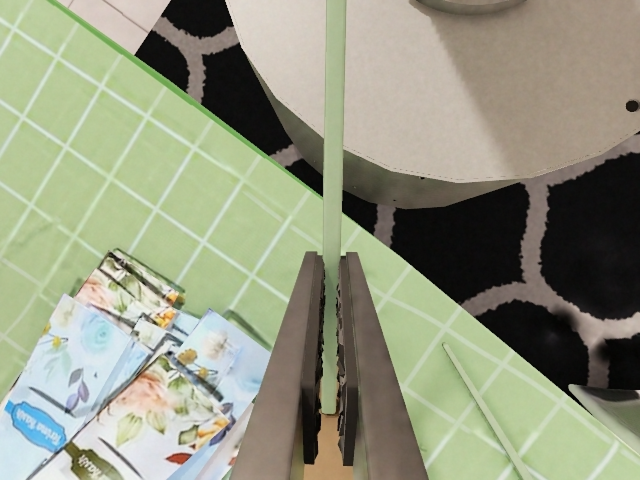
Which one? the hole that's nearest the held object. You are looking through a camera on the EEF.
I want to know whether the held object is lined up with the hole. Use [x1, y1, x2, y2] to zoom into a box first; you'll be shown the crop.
[260, 340, 360, 440]
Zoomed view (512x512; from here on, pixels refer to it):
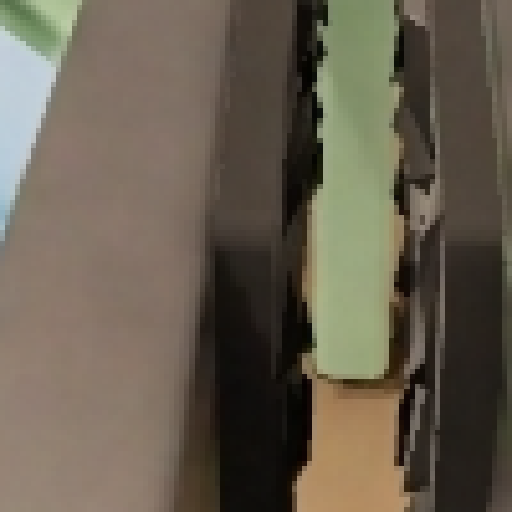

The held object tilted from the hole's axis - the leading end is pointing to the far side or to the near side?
near side

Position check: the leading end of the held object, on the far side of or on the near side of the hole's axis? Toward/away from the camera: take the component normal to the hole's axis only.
near side

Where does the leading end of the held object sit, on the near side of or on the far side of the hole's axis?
near side

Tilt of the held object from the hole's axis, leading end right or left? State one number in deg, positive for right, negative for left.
-5

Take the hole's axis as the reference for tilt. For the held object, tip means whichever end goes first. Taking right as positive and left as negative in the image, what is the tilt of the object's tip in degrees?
-5°
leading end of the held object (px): [351, 351]
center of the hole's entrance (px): [357, 339]
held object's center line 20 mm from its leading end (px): [354, 204]
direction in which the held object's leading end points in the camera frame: [0.00, 0.89, 0.45]
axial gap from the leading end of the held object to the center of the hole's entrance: 3 mm
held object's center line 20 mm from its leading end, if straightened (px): [332, 212]
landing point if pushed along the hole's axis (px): [353, 368]
